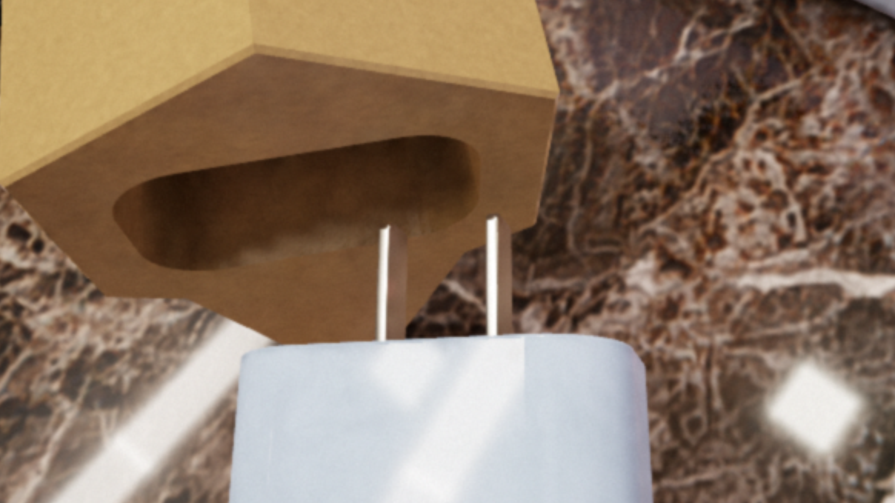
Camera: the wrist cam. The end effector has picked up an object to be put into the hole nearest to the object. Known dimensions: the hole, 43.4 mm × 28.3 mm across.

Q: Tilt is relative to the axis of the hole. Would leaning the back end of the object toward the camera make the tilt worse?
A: No

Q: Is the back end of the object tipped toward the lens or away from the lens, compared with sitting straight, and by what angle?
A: Away from the lens, 6°

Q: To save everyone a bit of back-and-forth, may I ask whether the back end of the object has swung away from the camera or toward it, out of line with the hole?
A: Away

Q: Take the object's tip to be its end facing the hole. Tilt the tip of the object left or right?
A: Left

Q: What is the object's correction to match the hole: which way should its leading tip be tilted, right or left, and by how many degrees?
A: Left, 11 degrees

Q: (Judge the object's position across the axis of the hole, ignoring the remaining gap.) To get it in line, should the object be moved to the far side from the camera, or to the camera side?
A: To the far side from the camera, 5.1 mm.

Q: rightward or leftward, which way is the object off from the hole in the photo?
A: rightward
